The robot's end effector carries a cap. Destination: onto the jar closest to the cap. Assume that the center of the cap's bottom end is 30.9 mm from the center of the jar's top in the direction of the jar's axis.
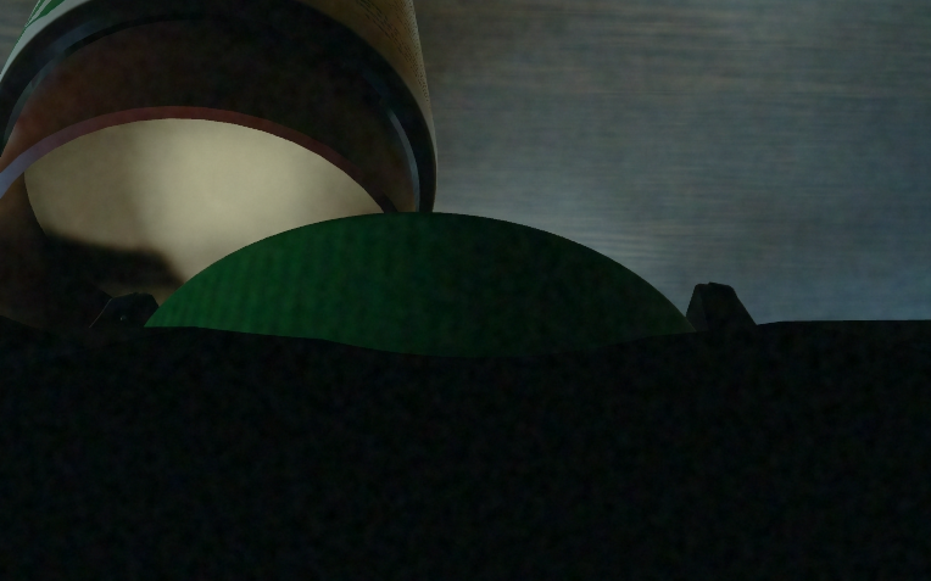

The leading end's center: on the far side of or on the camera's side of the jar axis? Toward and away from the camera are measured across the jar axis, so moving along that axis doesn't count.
camera's side

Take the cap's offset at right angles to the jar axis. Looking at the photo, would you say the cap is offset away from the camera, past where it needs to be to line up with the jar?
No

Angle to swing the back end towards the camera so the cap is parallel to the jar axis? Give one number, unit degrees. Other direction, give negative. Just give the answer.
-0.5

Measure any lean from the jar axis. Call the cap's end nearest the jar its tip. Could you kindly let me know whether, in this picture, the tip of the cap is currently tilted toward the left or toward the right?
The tip is tilted toward the right.

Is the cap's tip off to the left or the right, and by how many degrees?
The right, 5.5°

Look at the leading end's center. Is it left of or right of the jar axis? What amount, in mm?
right, 27.1 mm

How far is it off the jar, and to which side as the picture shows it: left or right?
27.1 mm to the right
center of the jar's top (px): (204, 296)
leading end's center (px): (423, 453)
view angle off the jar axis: 42.3°
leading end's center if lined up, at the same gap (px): (178, 480)
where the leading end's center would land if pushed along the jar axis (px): (408, 275)
